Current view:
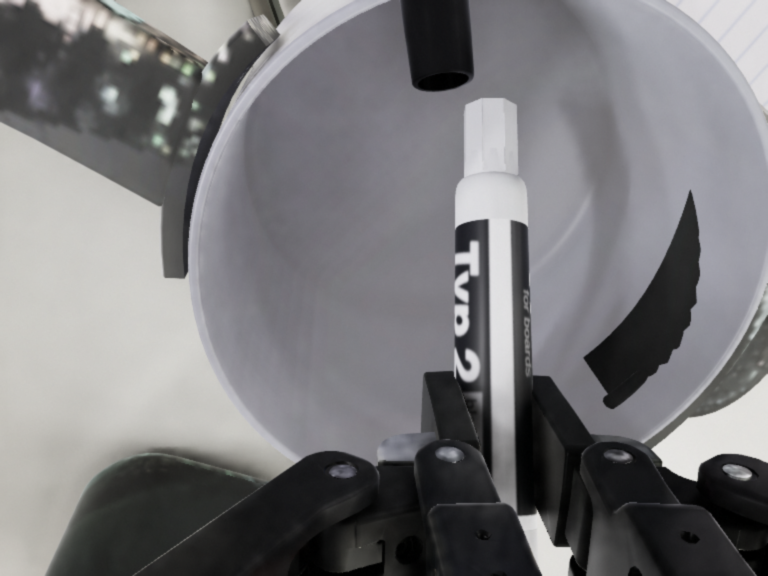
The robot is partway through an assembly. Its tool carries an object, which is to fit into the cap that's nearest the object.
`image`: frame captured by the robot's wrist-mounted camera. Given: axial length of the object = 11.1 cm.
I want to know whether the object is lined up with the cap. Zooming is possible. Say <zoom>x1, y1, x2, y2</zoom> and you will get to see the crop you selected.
<zoom>370, 20, 680, 330</zoom>
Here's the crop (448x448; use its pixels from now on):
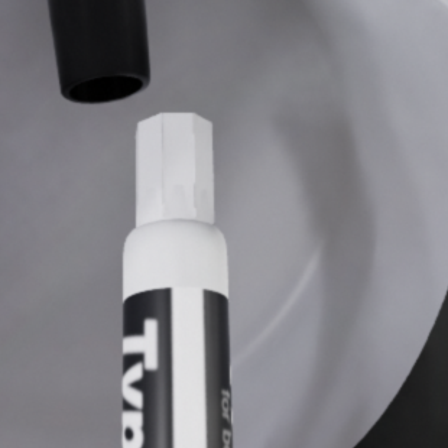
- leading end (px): (173, 129)
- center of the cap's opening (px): (105, 89)
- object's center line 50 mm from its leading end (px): (177, 421)
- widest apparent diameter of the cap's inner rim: 75 px
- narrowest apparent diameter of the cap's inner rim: 24 px
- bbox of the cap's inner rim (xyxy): [69, 75, 143, 101]
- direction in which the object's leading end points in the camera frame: [0.02, -0.98, 0.21]
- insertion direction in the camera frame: [-0.10, -0.99, 0.05]
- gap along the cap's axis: 11.3 mm
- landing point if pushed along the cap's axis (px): (166, 64)
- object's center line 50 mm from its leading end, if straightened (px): (206, 424)
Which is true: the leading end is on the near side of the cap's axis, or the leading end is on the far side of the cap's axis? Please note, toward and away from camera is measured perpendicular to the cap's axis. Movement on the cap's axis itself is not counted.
near side
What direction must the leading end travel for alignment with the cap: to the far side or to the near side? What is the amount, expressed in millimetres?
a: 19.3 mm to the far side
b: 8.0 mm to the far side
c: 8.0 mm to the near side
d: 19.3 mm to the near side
b
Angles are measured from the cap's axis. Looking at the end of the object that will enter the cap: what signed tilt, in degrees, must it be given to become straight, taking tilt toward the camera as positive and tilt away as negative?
10°
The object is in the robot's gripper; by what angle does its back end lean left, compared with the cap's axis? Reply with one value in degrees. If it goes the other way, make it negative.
5
